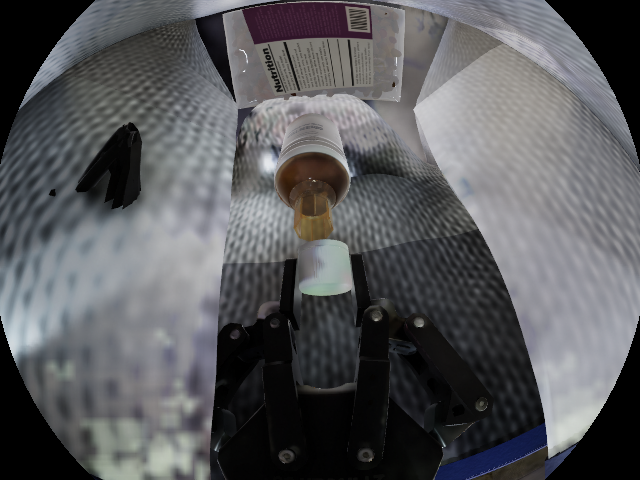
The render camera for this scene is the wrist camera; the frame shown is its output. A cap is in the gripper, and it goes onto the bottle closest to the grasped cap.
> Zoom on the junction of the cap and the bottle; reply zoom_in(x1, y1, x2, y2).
zoom_in(240, 170, 380, 310)
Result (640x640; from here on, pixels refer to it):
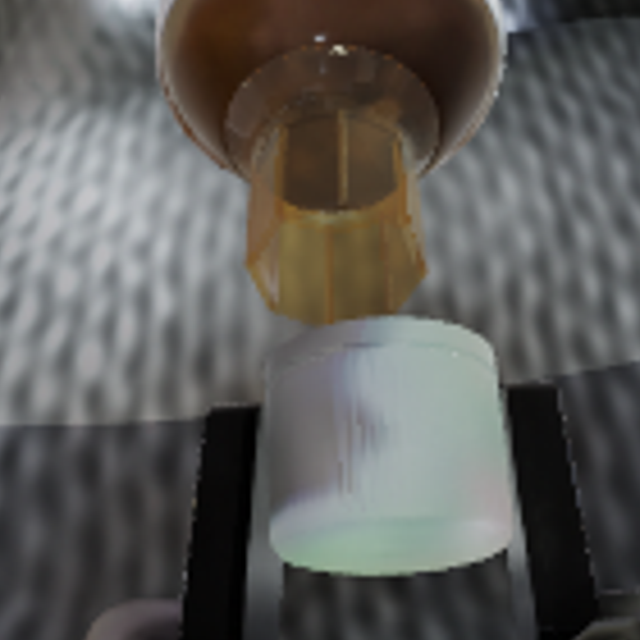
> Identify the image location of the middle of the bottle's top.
(336, 269)
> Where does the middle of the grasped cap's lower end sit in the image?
(379, 366)
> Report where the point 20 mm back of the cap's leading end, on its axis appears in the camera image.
(385, 515)
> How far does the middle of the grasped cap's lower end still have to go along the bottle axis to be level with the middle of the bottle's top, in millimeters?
16.9 mm
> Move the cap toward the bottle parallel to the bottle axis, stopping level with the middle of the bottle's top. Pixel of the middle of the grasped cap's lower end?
(374, 276)
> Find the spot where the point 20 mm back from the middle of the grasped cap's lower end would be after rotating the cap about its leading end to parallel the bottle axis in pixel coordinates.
(385, 494)
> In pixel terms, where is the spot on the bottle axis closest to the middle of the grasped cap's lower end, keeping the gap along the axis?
(337, 360)
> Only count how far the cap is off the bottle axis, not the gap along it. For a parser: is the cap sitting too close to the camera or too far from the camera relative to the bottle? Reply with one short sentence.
It is too far from the camera.
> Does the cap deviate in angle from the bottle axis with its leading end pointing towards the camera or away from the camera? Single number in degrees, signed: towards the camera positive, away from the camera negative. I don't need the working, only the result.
18
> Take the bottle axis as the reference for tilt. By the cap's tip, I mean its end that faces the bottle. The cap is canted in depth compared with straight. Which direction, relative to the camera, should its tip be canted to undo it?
Away from the camera
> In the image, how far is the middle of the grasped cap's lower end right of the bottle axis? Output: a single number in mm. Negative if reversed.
5.4
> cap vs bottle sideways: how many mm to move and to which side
5.4 mm, left
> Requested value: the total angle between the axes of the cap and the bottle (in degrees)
18°
